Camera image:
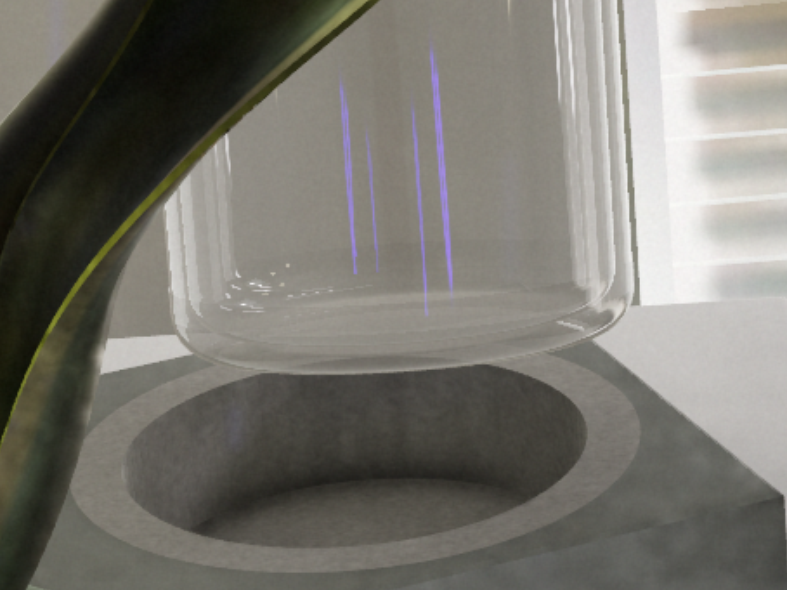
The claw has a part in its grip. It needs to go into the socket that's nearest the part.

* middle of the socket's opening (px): [353, 447]
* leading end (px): [404, 342]
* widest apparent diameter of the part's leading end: 427 px
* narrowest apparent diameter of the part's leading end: 64 px
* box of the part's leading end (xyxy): [193, 309, 618, 378]
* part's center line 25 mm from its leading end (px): [394, 188]
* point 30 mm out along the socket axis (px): [337, 275]
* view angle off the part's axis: 82°
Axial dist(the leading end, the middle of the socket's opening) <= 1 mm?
no
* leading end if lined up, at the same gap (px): [344, 349]
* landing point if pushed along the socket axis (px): [413, 439]
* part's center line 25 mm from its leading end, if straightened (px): [391, 196]
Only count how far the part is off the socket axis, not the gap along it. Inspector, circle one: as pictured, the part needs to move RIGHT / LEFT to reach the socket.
Left
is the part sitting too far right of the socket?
yes
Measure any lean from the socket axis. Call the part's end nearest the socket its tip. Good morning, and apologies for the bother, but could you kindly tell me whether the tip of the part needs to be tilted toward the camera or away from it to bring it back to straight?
Away
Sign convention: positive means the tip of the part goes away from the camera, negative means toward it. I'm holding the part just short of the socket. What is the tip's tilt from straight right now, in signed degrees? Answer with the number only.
-14
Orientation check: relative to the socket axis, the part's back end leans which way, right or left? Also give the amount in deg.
1° right
